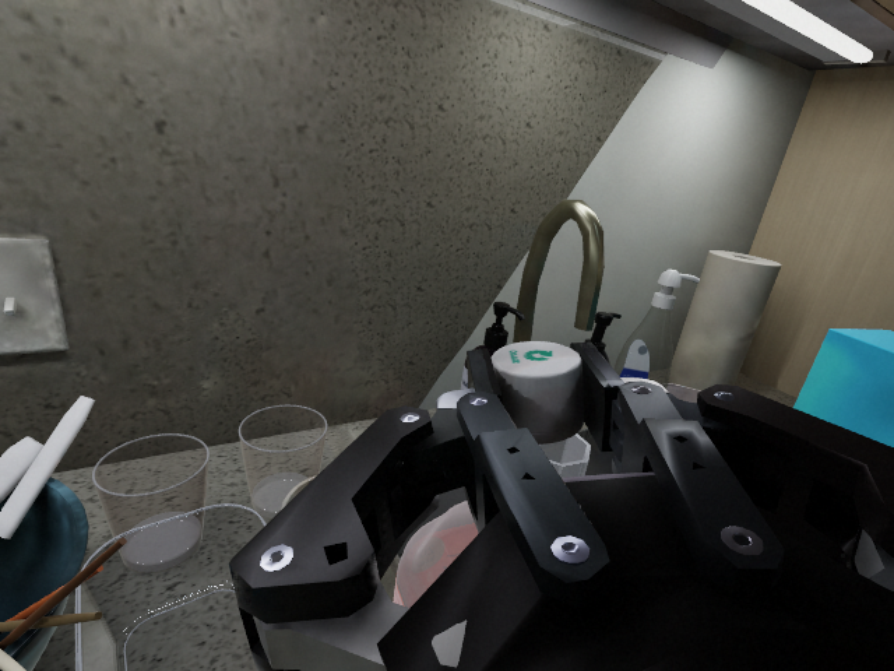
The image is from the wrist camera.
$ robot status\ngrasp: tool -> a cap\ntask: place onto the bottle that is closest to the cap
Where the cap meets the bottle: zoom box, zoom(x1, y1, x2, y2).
zoom(450, 330, 660, 540)
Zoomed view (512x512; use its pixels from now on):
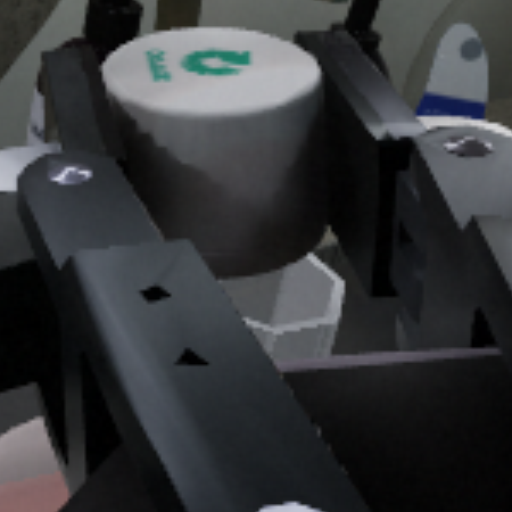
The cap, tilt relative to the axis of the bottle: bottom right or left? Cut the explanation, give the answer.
right
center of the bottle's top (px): x=252, y=273
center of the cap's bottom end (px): x=209, y=215
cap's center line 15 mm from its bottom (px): x=209, y=121
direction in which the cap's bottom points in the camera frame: [0.06, 0.93, 0.36]
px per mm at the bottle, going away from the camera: 3.7
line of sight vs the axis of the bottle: 59°
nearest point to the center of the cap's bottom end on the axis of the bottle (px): x=262, y=233
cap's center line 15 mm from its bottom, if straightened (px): x=230, y=121
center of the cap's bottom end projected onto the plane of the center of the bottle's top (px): x=199, y=254
